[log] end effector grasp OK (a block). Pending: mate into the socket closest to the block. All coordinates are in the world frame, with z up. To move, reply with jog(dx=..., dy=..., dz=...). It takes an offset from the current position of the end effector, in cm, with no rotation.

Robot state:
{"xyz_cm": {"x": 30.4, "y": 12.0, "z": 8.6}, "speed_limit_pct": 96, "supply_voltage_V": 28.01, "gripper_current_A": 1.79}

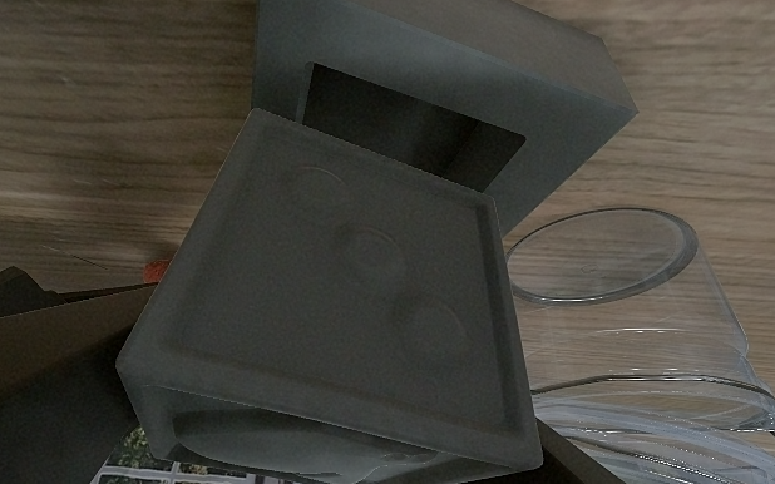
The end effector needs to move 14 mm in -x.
jog(dx=-1.4, dy=0.0, dz=0.0)
